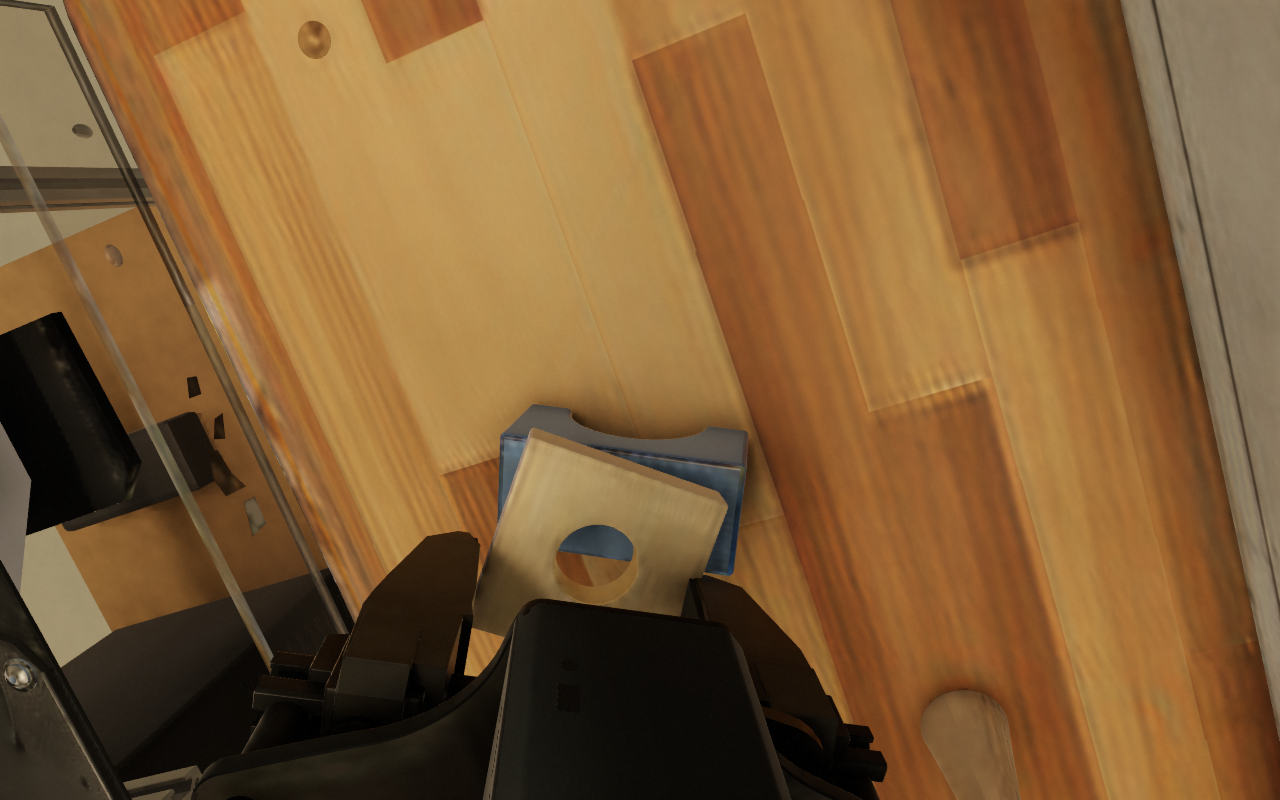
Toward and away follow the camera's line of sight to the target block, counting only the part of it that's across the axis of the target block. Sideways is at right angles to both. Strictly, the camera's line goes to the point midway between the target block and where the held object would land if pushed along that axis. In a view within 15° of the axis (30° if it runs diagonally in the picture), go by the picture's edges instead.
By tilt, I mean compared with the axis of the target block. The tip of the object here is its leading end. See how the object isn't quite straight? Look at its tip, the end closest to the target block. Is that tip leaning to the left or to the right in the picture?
Left
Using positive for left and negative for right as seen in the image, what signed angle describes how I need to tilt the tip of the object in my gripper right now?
-11°
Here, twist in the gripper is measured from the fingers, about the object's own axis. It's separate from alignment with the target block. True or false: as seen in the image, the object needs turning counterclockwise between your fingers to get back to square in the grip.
True
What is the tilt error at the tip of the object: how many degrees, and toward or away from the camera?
11° away from the camera
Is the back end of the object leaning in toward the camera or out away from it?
toward
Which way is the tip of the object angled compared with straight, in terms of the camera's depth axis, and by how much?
Away from the camera, 11°
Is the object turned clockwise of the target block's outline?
Yes.
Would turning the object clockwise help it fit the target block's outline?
No.
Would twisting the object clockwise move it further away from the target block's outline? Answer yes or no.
Yes
